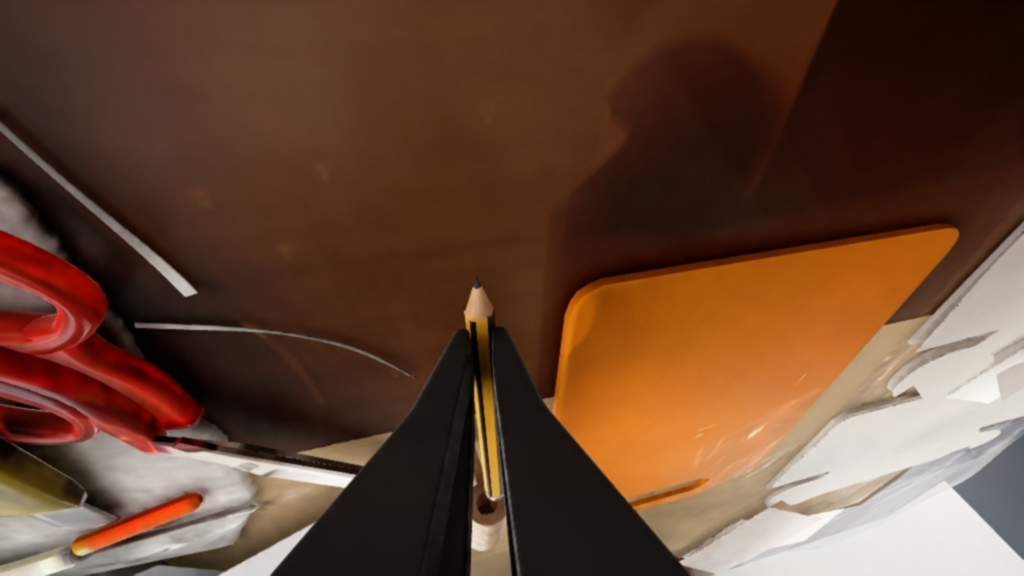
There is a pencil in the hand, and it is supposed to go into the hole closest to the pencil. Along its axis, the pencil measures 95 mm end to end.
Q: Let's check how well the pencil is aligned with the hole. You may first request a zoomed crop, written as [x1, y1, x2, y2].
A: [430, 450, 530, 550]
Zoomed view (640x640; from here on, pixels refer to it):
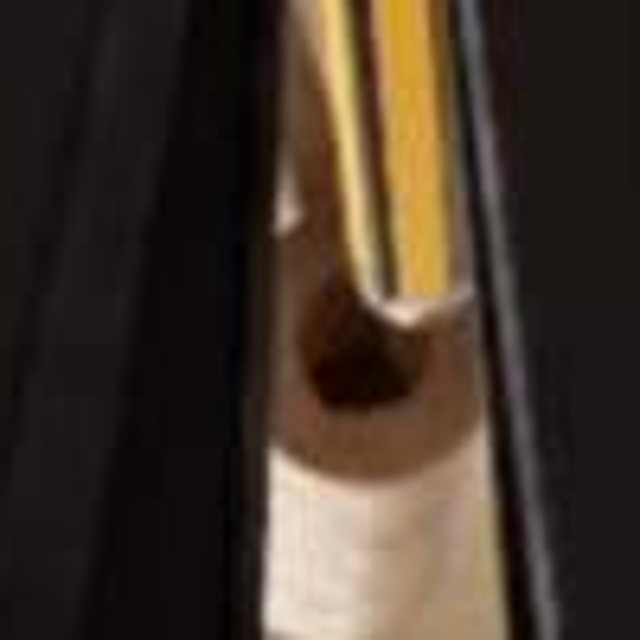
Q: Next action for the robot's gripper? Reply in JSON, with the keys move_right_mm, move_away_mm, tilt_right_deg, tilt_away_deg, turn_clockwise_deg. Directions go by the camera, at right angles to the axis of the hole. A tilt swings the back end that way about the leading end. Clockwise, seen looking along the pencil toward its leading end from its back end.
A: {"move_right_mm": -2.2, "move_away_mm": -0.1, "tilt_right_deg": 8, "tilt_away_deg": -1, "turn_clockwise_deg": 0}
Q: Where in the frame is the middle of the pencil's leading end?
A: x=417, y=276
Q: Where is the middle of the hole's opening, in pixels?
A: x=365, y=338
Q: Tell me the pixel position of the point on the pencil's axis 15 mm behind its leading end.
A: x=405, y=133
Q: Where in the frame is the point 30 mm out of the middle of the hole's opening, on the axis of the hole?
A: x=411, y=78
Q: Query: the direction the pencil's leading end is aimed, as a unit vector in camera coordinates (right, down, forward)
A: [0.02, 0.78, 0.62]
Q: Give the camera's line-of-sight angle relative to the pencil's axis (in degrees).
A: 26
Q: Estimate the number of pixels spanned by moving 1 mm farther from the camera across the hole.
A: 18.2
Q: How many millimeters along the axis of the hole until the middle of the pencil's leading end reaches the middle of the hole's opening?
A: 9 mm
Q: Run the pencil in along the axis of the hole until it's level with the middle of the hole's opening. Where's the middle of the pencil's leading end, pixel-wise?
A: x=403, y=344
